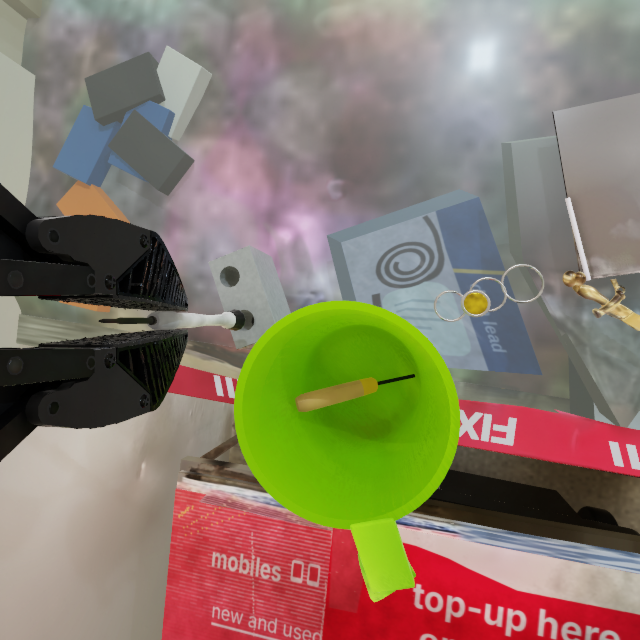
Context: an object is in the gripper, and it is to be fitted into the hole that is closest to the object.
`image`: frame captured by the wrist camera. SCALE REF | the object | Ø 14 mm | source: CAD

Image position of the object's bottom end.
(235, 320)
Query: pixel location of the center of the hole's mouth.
(244, 320)
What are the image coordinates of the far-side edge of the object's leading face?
(225, 319)
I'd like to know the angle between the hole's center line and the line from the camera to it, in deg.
22°
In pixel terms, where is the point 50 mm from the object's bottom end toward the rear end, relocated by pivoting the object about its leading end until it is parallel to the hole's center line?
(199, 318)
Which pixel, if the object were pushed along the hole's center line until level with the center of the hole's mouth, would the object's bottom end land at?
(249, 320)
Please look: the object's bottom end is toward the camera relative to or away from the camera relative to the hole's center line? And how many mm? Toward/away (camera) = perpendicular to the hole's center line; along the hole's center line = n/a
toward, 4.5 mm
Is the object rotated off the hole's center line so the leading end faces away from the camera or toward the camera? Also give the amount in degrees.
away, 1°
